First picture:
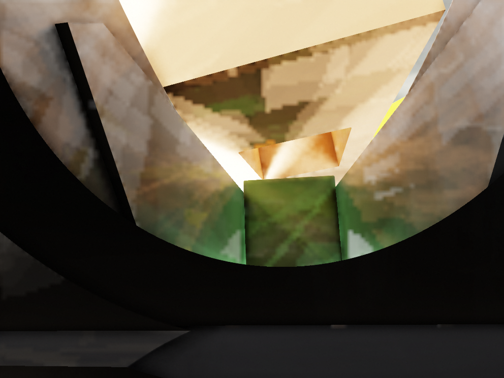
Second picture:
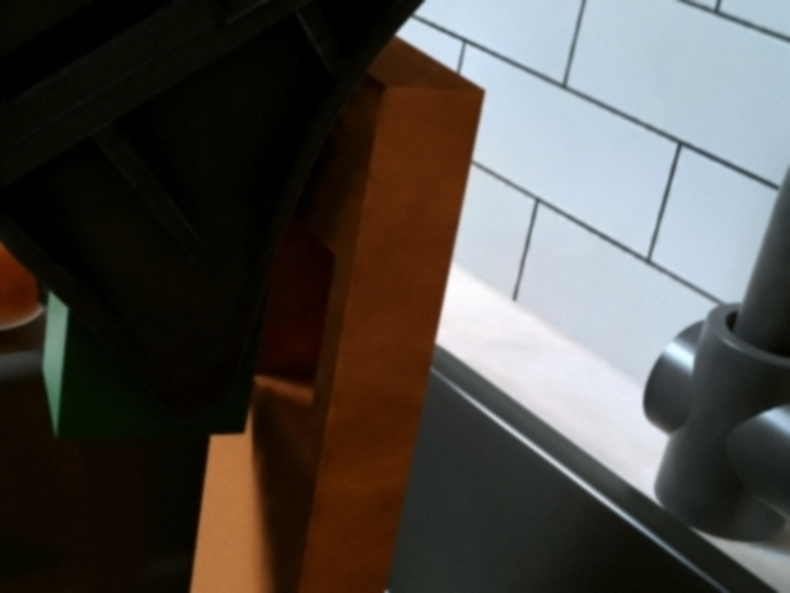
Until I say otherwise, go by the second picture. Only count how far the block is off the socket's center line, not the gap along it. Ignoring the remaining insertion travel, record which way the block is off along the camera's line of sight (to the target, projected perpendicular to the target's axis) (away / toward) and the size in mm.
Away, 6.1 mm

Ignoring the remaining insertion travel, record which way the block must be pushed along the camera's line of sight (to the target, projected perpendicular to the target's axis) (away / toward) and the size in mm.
Toward, 6.1 mm

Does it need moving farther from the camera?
No.

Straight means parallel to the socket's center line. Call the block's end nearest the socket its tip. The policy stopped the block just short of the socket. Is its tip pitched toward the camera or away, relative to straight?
Its tip is pitched toward the camera.

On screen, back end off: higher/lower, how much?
Higher, 3°

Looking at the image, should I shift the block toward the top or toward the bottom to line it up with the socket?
Shift it toward the top of the image.

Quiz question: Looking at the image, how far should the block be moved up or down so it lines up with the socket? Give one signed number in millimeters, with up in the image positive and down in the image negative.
+0.6 mm

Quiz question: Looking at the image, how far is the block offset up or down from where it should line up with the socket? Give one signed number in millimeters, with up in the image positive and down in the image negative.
-0.6 mm
